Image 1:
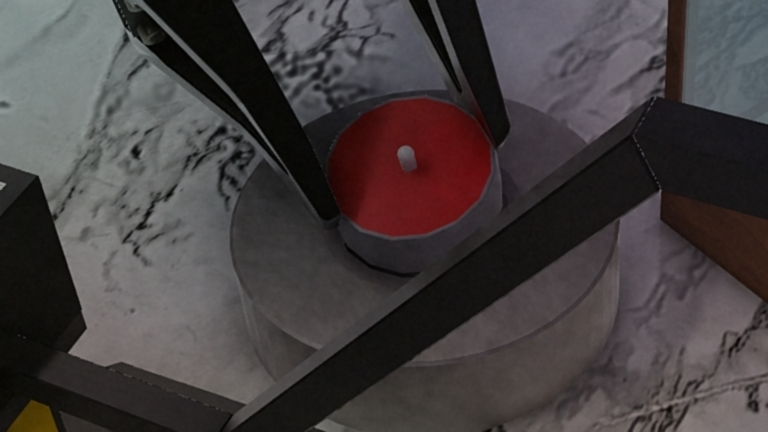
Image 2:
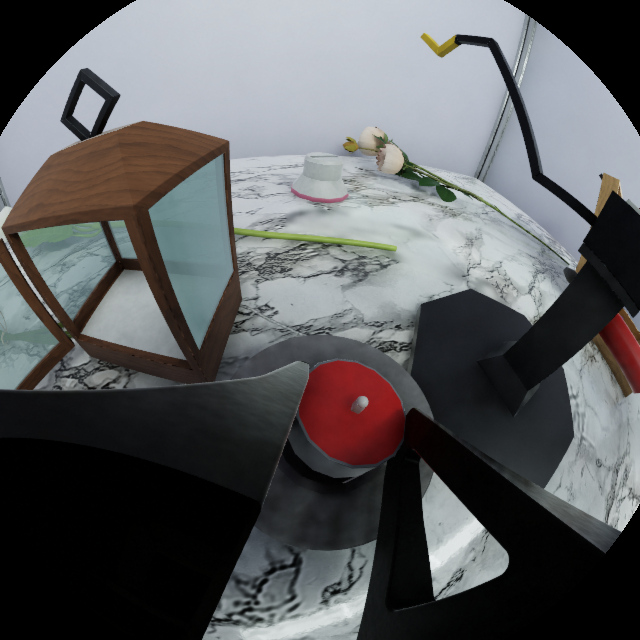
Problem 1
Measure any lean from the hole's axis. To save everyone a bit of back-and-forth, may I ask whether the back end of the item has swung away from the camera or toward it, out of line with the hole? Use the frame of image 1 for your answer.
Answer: Toward
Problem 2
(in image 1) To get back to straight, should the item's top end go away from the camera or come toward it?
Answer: Away
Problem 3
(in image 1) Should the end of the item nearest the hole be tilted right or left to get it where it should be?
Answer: left
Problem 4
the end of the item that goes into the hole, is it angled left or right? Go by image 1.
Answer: right
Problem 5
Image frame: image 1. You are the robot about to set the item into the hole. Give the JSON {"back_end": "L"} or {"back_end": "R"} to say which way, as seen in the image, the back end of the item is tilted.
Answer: {"back_end": "L"}
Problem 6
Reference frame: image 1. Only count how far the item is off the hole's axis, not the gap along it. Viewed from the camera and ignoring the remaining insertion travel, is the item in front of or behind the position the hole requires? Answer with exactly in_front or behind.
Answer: in_front
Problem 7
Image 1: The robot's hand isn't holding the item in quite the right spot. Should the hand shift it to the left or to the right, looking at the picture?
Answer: It should shift it to the right.
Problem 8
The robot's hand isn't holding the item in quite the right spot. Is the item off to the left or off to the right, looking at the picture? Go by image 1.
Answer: It's off to the left.
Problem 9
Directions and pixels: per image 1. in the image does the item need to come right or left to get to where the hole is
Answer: right
